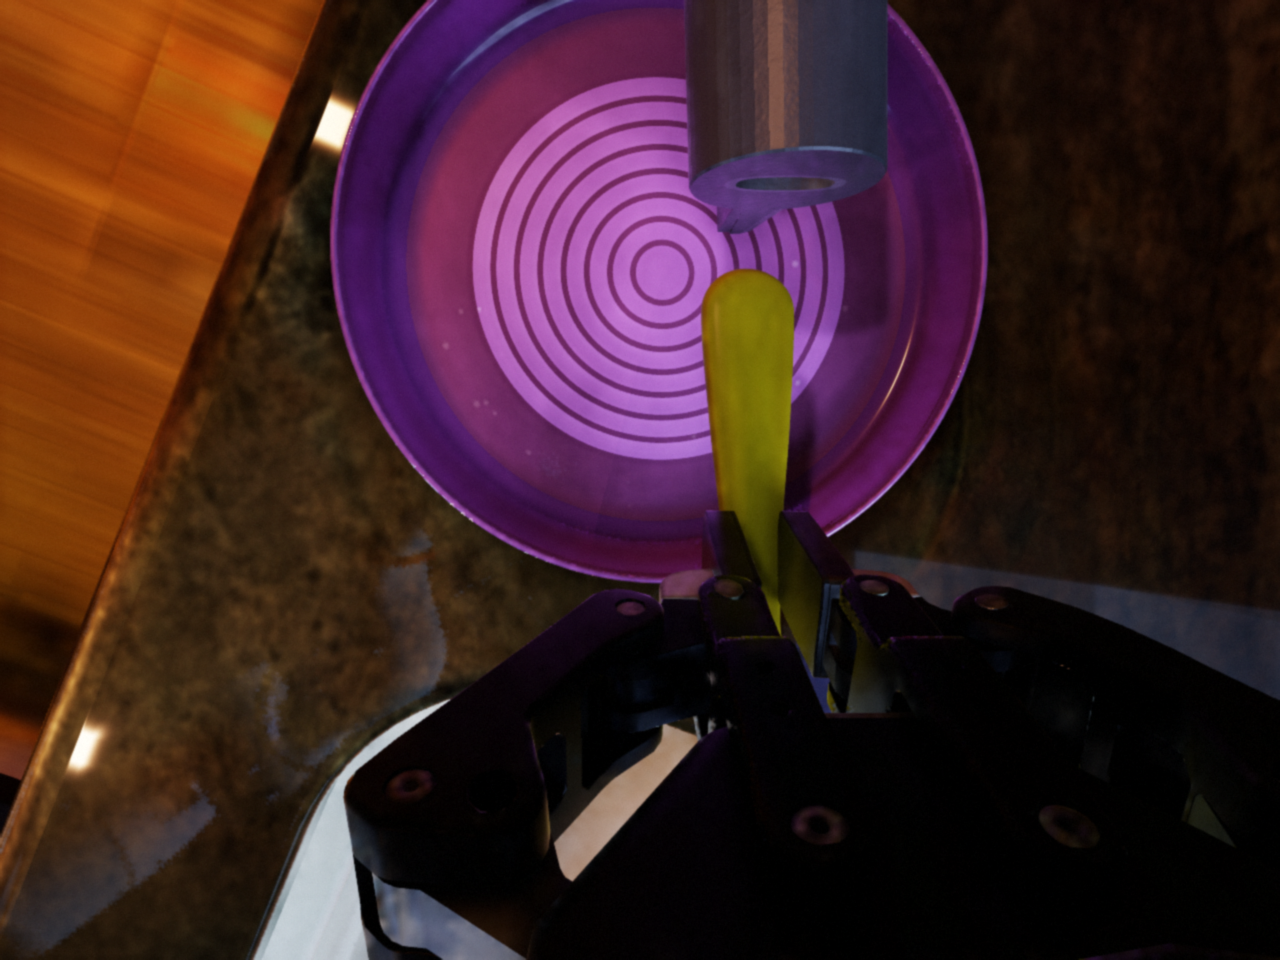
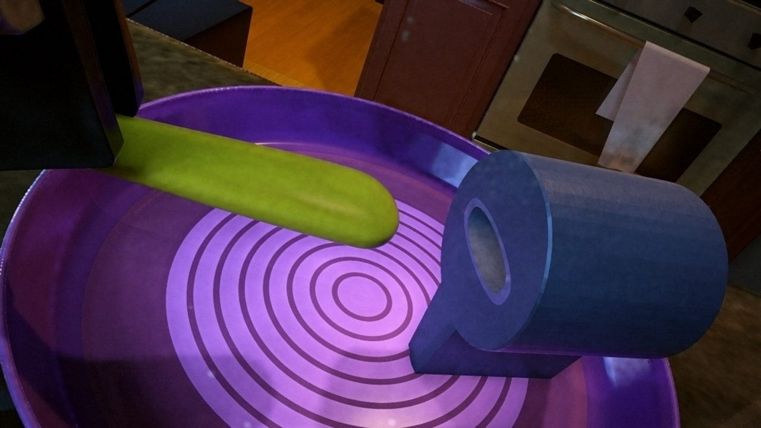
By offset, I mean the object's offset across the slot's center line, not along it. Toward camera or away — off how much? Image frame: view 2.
8 mm away from the camera.

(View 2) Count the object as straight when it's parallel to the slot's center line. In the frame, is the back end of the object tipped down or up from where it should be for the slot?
up

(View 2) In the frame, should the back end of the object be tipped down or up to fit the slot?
down

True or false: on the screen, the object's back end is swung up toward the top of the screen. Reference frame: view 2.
True

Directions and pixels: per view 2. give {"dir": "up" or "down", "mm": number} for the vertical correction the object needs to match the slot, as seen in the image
{"dir": "down", "mm": 4}

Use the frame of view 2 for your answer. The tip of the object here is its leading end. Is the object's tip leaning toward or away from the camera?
It's leaning away from the camera.

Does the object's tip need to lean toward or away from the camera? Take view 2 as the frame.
It needs to lean toward the camera.

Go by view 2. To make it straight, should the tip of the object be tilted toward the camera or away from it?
The tip should be tilted 3.0° toward the camera.
